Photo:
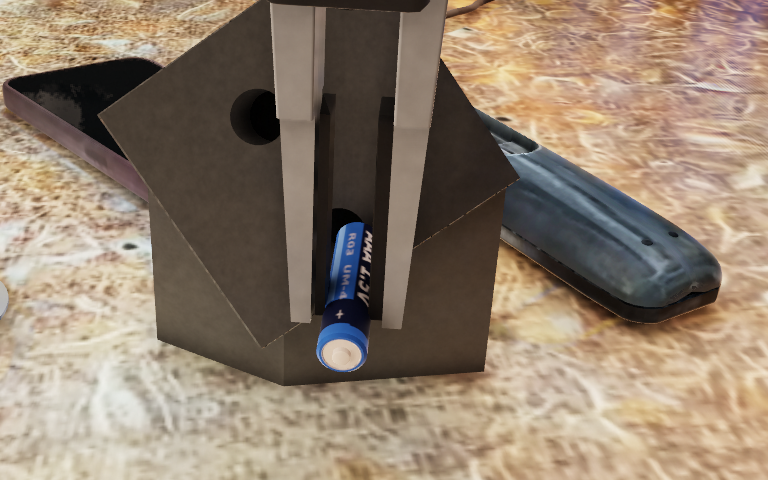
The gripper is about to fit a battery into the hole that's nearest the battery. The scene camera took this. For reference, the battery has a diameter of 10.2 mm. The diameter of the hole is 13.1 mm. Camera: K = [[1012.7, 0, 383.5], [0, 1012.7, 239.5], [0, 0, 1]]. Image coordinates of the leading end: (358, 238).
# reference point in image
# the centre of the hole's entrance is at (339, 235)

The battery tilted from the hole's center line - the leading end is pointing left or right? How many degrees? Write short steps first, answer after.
Leading end at (358, 238)
30 mm back along its center line: (346, 318)
If it were straight, that would be at (347, 257)
The difference has a component of 2.4 px left
At about 4.84 px/mm, that's 2.4 / 4.84 = 0.5 mm
Its rear end leans asin(0.5 / 30) = 1° that way, so its leading end points right
Final answer: 1 degree right
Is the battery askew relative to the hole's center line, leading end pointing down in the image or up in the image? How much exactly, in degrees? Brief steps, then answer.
Leading end at (358, 238)
30 mm back along its center line: (346, 318)
If it were straight, that would be at (347, 257)
The difference has a component of 63.2 px down in the image
At about 4.78 px/mm, that's 63.2 / 4.78 = 13.2 mm
Its rear end leans asin(13.2 / 30) = 26° that way, so its leading end points up in the image
Final answer: 26 degrees up
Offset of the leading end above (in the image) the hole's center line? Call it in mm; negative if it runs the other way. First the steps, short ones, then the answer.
Leading end at (358, 238), hole at (339, 235)
Gap along the axis ≈ 2.3 mm
Pushed straight in, it lands at (359, 237)
Its miss has a component of 1.2 px down in the image
Scale that way ≈ 4.21 px/mm
Offset = 1.2 / 4.21 = 0.3 mm
Final answer: -0.3
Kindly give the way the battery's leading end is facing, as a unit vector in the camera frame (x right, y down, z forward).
[0.06, -0.56, 0.83]
